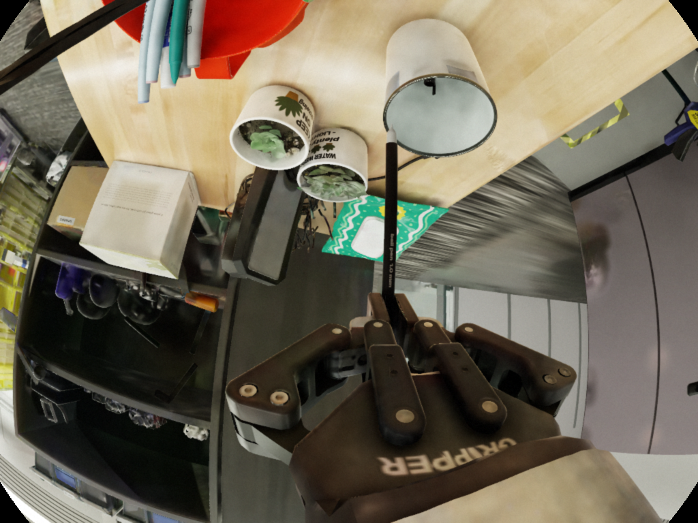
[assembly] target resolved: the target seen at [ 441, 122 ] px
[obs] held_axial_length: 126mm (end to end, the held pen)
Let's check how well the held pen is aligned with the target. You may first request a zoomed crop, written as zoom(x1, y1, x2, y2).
zoom(260, 0, 570, 310)
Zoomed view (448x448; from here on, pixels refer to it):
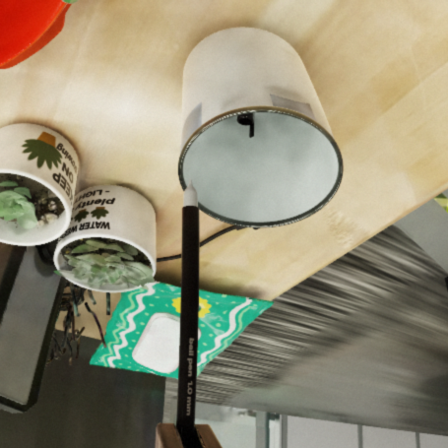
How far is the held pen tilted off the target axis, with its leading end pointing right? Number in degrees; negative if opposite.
1
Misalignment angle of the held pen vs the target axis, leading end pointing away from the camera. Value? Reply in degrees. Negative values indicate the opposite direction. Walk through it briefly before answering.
Leading end at (190, 178)
50 mm back along its center line: (190, 287)
If it were straight, that would be at (188, 271)
The difference has a component of 21.5 px farther from the camera
At about 1.4 px/mm, that's 21.5 / 1.4 = 15.4 mm
Its back end leans asin(15.4 / 50) = 18° that way, so its leading end points closer to the camera
=> -18
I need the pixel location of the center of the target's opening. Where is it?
(261, 176)
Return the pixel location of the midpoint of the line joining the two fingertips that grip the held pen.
(181, 442)
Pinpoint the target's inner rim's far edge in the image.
(260, 226)
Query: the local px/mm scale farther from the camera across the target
1.6
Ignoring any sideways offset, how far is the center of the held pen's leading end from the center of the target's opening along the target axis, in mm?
2.7 mm
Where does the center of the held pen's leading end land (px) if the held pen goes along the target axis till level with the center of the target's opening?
(190, 174)
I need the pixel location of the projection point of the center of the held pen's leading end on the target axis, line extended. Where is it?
(262, 181)
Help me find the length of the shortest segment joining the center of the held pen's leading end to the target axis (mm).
31.5 mm
